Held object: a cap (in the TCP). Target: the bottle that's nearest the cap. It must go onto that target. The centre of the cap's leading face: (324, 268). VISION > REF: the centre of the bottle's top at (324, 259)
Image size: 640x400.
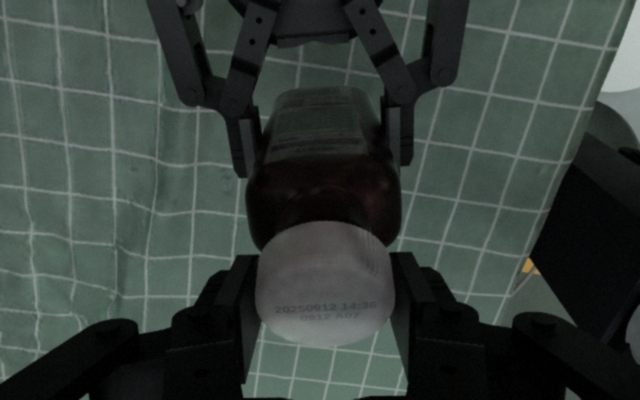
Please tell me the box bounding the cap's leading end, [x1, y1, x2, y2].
[258, 219, 390, 309]

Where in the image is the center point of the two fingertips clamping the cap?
(324, 289)

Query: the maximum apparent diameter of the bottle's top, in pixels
104 px

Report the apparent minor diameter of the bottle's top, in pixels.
87 px

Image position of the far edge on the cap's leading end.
(324, 309)

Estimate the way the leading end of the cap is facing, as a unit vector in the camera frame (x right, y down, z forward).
[-0.01, -0.65, 0.76]

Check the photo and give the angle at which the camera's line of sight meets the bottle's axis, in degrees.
33°

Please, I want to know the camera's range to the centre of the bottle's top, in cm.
16.4 cm

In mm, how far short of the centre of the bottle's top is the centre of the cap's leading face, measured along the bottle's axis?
9 mm

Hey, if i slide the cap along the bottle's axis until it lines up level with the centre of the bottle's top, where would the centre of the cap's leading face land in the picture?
(324, 252)

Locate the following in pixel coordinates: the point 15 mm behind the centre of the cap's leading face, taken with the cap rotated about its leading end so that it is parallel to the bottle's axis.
(324, 298)

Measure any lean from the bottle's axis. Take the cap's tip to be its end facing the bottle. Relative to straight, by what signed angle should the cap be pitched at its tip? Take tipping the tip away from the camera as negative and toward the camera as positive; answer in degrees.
-14°

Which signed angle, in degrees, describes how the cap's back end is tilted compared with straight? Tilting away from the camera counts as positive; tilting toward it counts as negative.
+14°

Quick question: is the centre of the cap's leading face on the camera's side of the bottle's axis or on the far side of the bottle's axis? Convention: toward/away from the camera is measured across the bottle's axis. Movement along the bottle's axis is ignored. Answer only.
camera's side

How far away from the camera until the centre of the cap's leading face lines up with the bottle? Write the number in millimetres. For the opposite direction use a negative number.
3
